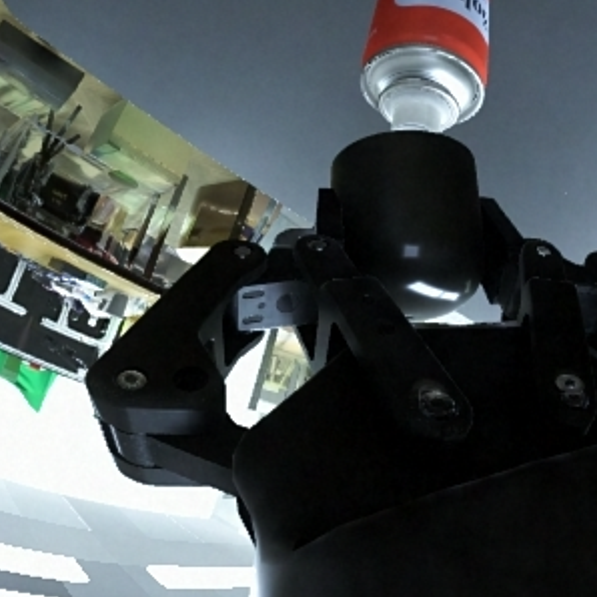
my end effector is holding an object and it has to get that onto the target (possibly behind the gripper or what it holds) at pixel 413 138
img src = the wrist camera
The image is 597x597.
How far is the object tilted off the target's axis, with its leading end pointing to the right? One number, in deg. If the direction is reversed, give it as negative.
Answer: -11
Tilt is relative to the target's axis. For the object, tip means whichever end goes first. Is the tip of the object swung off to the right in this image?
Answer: No.
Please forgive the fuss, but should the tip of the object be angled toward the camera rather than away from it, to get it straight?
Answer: Yes
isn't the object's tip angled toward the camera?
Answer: no
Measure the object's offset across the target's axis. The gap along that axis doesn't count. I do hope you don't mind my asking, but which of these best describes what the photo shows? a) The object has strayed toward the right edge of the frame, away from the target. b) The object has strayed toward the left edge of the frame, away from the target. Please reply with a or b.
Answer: b
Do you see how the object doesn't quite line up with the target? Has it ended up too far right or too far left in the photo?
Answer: It's ended up too far left.
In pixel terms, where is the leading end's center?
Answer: (403, 171)
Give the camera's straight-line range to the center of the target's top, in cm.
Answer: 18.5 cm
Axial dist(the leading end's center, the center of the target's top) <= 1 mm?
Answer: No
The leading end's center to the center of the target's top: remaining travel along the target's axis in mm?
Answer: 14.6 mm
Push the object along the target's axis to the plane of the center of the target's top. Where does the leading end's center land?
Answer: (409, 137)
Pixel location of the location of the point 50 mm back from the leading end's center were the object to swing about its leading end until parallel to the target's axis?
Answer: (376, 306)
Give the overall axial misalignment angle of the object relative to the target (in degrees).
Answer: 12°
